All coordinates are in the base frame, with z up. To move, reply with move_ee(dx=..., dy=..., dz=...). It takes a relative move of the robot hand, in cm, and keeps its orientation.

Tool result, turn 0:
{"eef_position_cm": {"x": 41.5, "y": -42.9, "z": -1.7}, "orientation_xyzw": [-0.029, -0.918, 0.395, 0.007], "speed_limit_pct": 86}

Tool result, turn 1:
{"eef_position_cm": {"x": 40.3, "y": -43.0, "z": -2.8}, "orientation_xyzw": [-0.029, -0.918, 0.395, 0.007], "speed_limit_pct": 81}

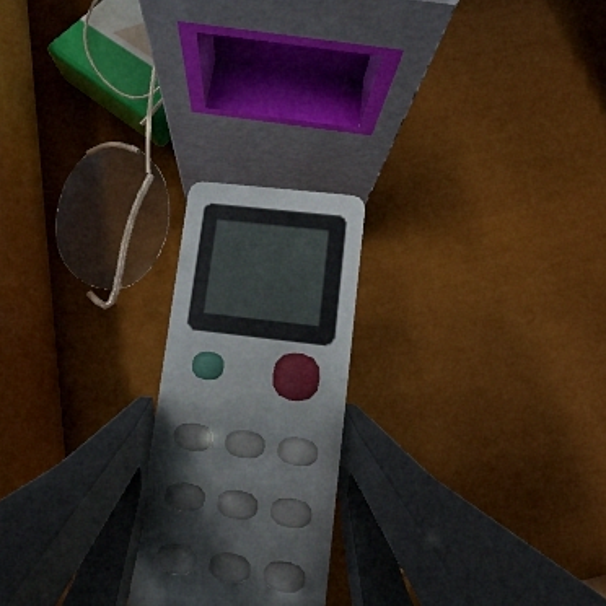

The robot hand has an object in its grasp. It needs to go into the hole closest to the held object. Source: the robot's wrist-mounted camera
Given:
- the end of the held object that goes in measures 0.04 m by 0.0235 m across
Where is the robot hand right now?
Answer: {"x": 40.3, "y": -43.0, "z": -2.8}

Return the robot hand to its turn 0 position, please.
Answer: move_ee(dx=1.2, dy=0.1, dz=1.1)
